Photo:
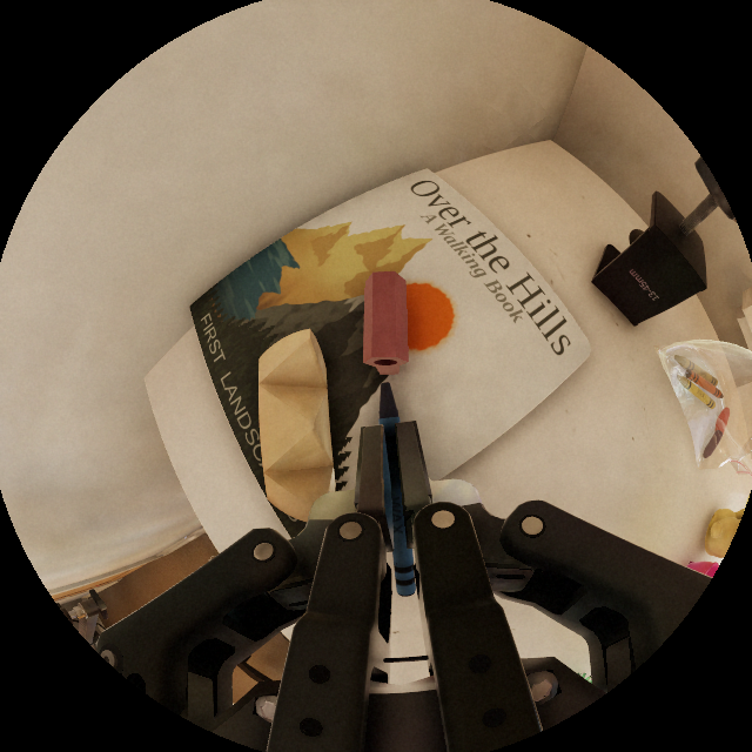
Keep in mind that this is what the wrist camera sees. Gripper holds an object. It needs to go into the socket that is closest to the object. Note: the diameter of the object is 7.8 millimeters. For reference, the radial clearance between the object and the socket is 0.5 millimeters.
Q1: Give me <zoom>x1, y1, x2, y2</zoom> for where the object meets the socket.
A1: <zoom>330, 340, 480, 490</zoom>
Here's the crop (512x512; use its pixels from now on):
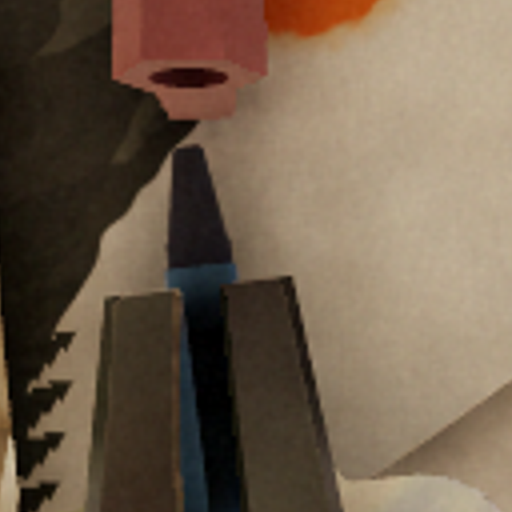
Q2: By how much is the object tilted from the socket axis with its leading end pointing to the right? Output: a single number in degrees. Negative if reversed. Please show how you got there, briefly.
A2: Leading end at (187, 147)
30 mm back along its center line: (217, 424)
If it were straight, that would be at (185, 426)
The difference has a component of 31.2 px to the right
At about 9.46 px/mm, that's 31.2 / 9.46 = 3.3 mm
Its tail end leans asin(3.3 / 30) = 6° that way, so its leading end points to the left
Answer: -6
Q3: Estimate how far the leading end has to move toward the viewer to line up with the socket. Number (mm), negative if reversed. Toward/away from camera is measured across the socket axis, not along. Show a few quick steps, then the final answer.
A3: Leading end at (187, 147), socket at (188, 78)
Gap along the axis ≈ 7.3 mm
Pushed straight in, it lands at (187, 82)
Its miss has a component of 3.8 px away from the viewer
Scale that way ≈ 2.3 px/mm
Offset = 3.8 / 2.3 = 1.7 mm
Answer: 1.7
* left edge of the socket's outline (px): (148, 78)
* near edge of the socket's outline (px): (188, 67)
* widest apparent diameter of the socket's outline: 80 px
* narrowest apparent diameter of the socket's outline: 20 px
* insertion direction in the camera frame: [0.01, -0.98, 0.20]
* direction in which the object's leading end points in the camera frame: [-0.10, -0.98, 0.19]
